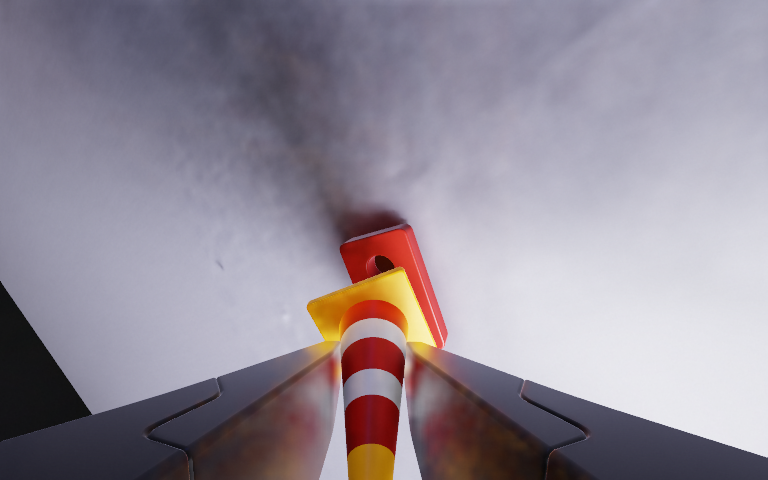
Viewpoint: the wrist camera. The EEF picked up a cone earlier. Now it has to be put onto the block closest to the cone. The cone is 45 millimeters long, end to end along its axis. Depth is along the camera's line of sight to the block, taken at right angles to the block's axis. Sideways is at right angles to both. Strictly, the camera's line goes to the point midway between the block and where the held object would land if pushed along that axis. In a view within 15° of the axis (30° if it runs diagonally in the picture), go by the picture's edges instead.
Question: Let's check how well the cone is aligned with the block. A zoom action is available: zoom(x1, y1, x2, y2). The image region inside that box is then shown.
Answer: zoom(210, 20, 670, 480)
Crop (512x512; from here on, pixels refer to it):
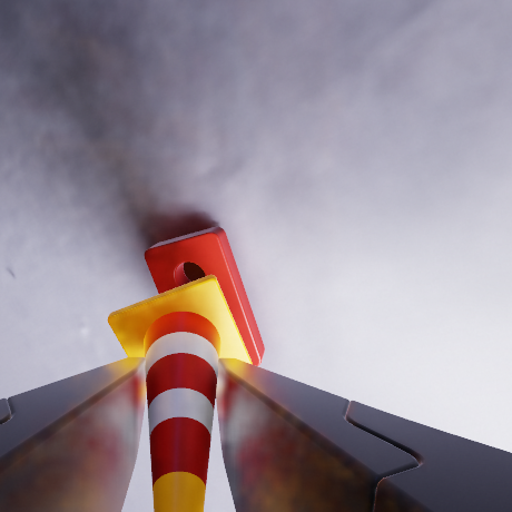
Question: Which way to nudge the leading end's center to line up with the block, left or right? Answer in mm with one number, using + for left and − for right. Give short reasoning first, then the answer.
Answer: Leading end at [182, 338], block at [201, 308]
Gap along the axis ≈ 16.0 mm
Pushed straight on, it lands at [203, 308]
Its miss has a component of 1.8 px right
Scale that way ≈ 3.38 px/mm
Offset = 1.8 / 3.38 = 0.5 mm
Answer: 0.5
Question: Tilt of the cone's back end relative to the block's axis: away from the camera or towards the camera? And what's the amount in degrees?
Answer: 12° towards
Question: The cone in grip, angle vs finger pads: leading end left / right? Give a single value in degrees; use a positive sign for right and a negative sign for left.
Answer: 0
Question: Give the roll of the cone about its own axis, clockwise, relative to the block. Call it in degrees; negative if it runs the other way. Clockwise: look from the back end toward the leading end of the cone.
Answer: 0
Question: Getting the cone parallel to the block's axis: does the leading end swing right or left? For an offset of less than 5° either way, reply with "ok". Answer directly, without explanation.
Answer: right
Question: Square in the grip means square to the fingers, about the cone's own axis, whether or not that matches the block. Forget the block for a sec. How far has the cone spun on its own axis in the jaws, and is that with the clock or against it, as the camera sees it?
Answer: 24 degrees against the clock
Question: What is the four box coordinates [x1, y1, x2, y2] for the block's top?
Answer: [140, 230, 264, 372]
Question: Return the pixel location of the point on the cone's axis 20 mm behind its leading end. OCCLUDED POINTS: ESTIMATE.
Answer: [181, 400]
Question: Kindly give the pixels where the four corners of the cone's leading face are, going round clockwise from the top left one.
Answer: [107, 313], [214, 272], [252, 362], [155, 396]
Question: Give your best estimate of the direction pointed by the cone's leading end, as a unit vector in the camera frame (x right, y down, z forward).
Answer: [-0.02, -0.32, 0.95]
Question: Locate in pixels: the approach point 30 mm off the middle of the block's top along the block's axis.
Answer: [154, 375]
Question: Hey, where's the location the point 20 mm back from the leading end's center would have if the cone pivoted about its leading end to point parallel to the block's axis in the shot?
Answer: [142, 395]
